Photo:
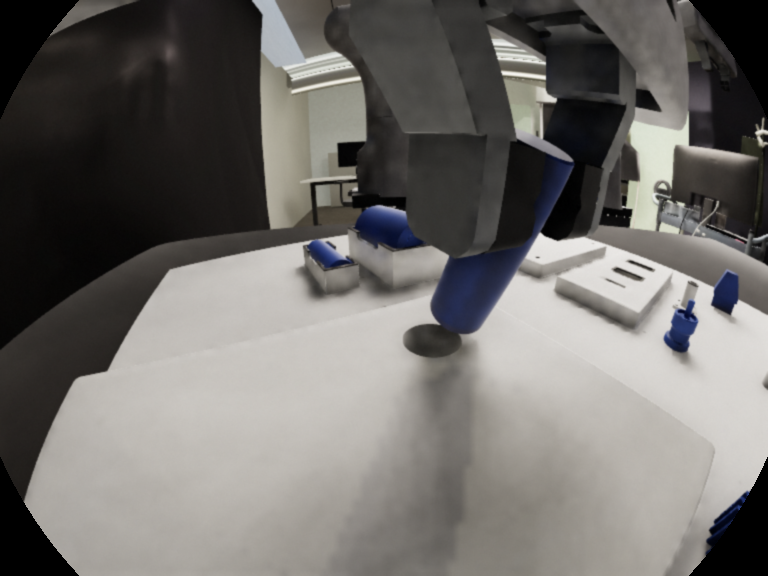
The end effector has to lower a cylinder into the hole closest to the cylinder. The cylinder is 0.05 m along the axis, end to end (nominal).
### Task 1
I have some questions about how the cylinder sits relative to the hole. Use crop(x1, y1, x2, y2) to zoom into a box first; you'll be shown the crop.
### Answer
crop(370, 210, 560, 400)
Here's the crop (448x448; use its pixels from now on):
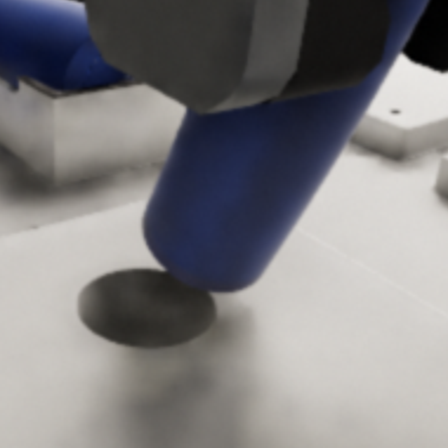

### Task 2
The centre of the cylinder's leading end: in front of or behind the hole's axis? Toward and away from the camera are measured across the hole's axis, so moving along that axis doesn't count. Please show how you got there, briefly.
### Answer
Lower end at [205, 239], hole at [146, 304]
Gap along the axis ≈ 7.3 mm
Pushed straight in, it lands at [200, 290]
Its miss has a component of 18.4 px away from the viewer
Scale that way ≈ 4.46 px/mm
Offset = 18.4 / 4.46 = 4.1 mm
=> behind

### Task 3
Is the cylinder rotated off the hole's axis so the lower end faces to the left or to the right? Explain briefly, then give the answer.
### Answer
Lower end at [205, 239]
20 mm back along its center line: [270, 114]
If it were straight, that would be at [217, 76]
The difference has a component of 50.3 px to the right
At about 9.42 px/mm, that's 50.3 / 9.42 = 5.3 mm
Its back end leans asin(5.3 / 20) = 15° that way, so its lower end points to the left
=> left

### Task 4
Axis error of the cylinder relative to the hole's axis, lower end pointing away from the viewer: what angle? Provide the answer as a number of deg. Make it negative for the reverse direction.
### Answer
20

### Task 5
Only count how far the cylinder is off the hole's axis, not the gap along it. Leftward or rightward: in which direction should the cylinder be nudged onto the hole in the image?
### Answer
Leftward

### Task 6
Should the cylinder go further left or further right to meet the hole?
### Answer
left

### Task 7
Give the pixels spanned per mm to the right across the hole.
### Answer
8.3

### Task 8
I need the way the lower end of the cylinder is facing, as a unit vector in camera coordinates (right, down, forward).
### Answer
[-0.16, 0.68, 0.72]
